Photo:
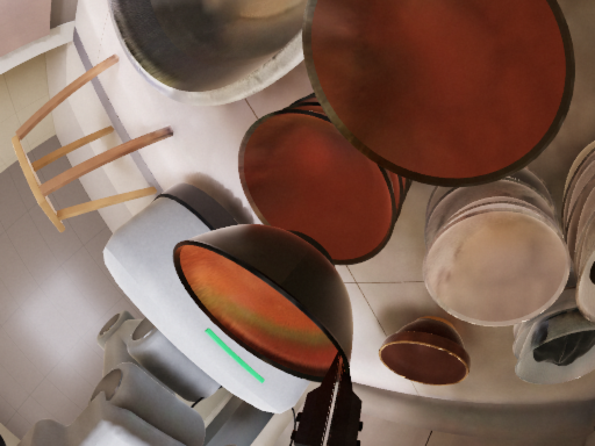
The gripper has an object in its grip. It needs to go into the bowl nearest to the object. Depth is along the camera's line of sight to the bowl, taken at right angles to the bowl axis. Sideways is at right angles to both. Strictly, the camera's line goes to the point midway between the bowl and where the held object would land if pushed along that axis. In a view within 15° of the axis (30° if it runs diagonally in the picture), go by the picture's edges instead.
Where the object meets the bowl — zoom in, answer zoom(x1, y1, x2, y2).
zoom(180, 40, 550, 410)
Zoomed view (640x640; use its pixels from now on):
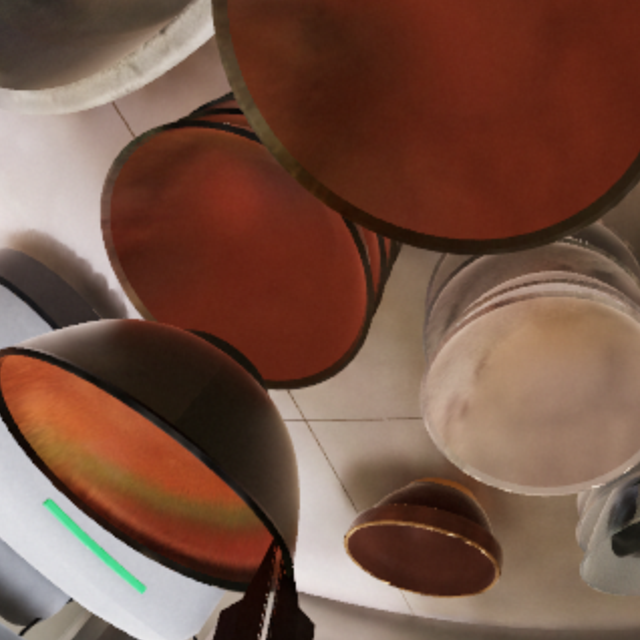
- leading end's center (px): x=213, y=379
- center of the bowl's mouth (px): x=218, y=275
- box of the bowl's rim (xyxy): [104, 128, 366, 386]
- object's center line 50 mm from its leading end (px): x=139, y=473
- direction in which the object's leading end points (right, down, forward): [0.52, -0.57, 0.64]
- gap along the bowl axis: 22.8 mm
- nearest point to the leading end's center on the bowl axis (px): x=185, y=308
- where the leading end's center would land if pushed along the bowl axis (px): x=240, y=344
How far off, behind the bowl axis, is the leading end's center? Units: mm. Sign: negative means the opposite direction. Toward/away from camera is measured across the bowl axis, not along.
23.5
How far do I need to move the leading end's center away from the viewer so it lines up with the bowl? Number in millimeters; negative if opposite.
-23.5
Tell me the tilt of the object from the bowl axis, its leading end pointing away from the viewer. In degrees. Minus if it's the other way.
1
